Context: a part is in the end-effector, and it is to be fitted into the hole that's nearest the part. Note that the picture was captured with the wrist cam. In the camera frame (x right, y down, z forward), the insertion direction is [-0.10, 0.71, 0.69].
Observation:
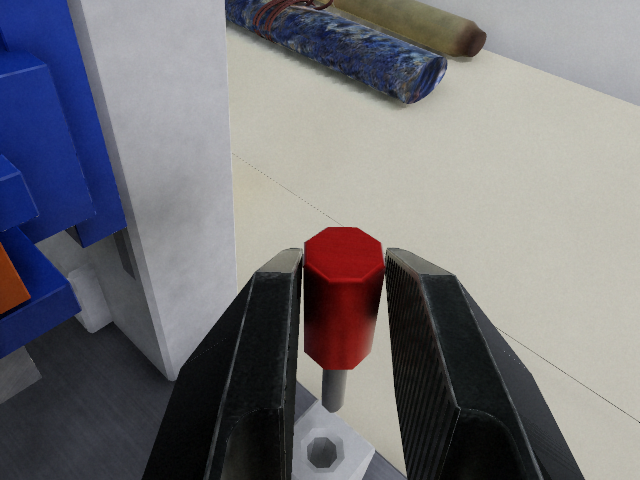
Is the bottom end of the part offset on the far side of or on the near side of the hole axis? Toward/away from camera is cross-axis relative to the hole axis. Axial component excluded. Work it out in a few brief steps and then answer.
Leading end at (331, 408), hole at (322, 449)
Gap along the axis ≈ 17.9 mm
Pushed straight in, it lands at (325, 435)
Its miss has a component of 14.7 px to the far side
Scale that way ≈ 3.3 px/mm
Offset = 14.7 / 3.3 = 4.5 mm
Answer: far side
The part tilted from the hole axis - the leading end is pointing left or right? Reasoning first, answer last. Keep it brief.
Leading end at (331, 408)
50 mm back along its center line: (340, 295)
If it were straight, that would be at (360, 298)
The difference has a component of 19.9 px left
At about 4.92 px/mm, that's 19.9 / 4.92 = 4.0 mm
Its top leans asin(4.0 / 50) = 5° that way, so its leading end points right
Answer: right
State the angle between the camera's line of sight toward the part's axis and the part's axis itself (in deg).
26
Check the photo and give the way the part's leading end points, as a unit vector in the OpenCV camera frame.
[-0.02, 0.72, 0.69]
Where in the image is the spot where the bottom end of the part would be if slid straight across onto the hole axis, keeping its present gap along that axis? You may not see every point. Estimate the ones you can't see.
(329, 424)
